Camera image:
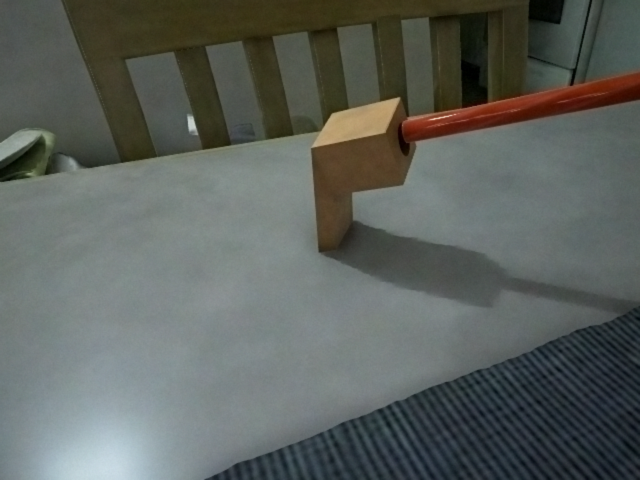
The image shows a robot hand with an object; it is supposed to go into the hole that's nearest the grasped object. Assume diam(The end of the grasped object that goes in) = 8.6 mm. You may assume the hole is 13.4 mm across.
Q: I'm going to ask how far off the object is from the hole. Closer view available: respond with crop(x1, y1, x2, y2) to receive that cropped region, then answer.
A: crop(370, 90, 470, 190)
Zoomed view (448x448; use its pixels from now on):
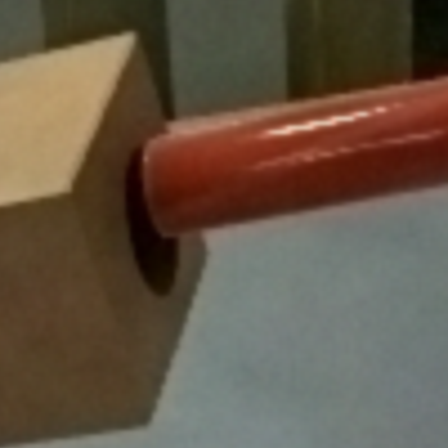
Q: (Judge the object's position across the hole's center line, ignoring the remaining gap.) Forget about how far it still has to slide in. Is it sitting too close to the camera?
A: Yes
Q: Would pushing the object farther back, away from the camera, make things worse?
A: No
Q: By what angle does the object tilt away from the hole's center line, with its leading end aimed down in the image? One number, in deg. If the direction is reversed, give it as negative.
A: 0
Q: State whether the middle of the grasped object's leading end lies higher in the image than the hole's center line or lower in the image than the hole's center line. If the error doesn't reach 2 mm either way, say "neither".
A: higher
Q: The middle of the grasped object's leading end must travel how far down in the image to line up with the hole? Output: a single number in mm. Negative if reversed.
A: 2.7
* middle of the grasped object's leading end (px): (157, 189)
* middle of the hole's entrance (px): (152, 222)
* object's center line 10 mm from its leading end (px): (270, 166)
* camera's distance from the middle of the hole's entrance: 19.7 cm
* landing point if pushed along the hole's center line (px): (138, 192)
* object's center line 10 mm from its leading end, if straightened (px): (269, 166)
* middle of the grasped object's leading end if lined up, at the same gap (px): (171, 218)
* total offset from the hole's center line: 3.7 mm
